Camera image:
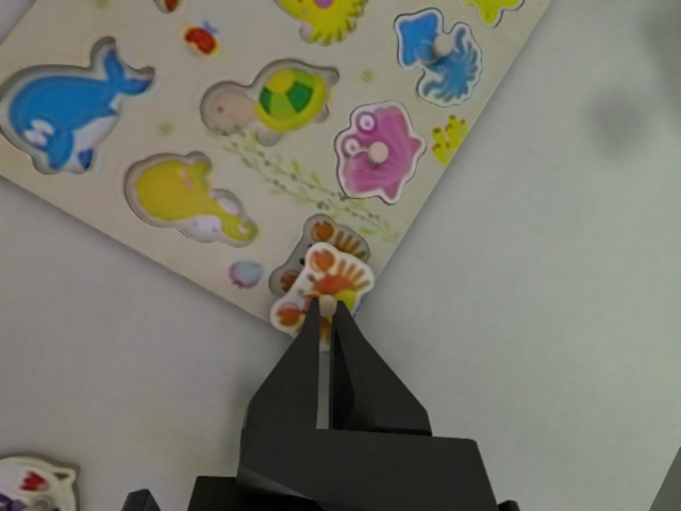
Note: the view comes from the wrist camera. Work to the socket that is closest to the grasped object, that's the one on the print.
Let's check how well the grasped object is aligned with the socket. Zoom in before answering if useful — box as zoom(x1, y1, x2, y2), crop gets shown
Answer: zoom(180, 120, 450, 390)
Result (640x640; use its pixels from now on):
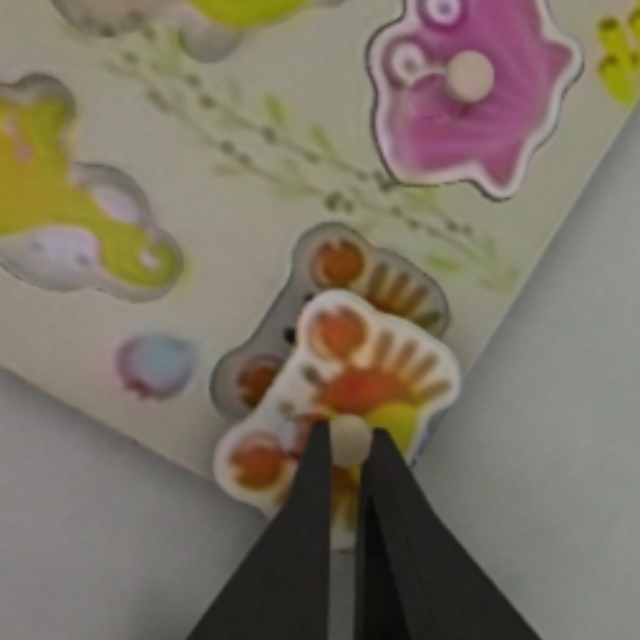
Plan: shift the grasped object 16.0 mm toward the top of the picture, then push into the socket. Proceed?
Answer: Not yet. Tilt the grasped object's back end 2.2° to the right and 5.4° toward the top of the picture, pivoting on its leading end. Then make that move, and push it straight in.
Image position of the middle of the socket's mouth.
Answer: (331, 350)
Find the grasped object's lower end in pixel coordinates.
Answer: (337, 418)
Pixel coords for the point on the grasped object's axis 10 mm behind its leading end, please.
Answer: (342, 430)
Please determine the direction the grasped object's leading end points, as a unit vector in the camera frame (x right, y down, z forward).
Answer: [-0.16, -0.13, 0.98]
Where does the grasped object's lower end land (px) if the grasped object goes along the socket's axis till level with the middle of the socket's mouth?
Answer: (333, 413)
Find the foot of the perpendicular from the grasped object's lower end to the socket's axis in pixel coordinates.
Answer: (335, 352)
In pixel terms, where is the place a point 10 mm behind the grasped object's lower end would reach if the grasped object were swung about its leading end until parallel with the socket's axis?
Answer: (343, 425)
